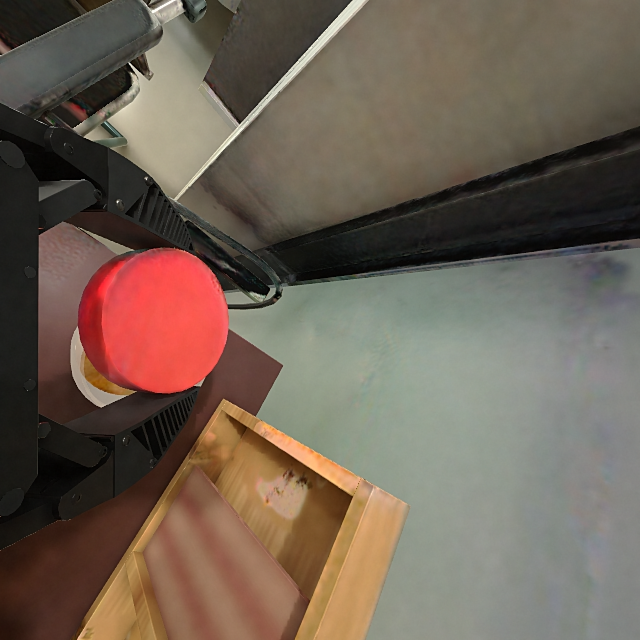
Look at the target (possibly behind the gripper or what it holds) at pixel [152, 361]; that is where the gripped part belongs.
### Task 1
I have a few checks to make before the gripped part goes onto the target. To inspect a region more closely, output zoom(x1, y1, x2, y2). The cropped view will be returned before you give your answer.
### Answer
zoom(0, 90, 360, 450)
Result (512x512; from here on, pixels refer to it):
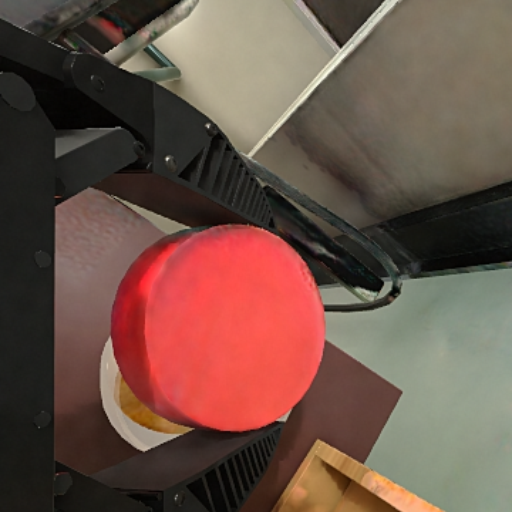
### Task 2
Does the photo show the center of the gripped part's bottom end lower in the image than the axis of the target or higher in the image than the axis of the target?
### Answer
higher
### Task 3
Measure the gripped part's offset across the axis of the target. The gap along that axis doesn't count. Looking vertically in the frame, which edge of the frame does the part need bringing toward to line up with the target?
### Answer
The bottom edge
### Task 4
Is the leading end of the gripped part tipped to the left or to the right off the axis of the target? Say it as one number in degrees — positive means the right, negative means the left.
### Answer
-25
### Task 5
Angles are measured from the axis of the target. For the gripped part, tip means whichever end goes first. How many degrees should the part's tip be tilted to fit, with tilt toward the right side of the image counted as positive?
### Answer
25°
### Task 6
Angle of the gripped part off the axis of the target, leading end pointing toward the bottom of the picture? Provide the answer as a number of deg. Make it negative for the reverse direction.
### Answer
1
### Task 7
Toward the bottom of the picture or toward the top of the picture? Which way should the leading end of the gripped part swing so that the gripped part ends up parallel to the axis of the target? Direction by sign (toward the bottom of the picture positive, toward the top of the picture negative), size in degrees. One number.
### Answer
-1
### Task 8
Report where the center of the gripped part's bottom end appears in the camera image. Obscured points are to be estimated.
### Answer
(224, 327)
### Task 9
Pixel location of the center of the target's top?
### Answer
(217, 386)
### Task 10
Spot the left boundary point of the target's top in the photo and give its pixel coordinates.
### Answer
(112, 396)
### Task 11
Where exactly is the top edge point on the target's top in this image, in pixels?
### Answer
(215, 305)
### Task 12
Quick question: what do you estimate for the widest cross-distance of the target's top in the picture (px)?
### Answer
186 px
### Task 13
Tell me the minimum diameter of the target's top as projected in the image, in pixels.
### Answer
158 px
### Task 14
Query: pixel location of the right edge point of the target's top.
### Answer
(298, 378)
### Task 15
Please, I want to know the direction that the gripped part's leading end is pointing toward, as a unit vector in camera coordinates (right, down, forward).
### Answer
[-0.91, 0.01, 0.42]
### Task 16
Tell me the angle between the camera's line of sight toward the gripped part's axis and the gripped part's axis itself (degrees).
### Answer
37 degrees
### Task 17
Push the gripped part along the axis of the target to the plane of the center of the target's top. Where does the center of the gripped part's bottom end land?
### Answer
(215, 326)
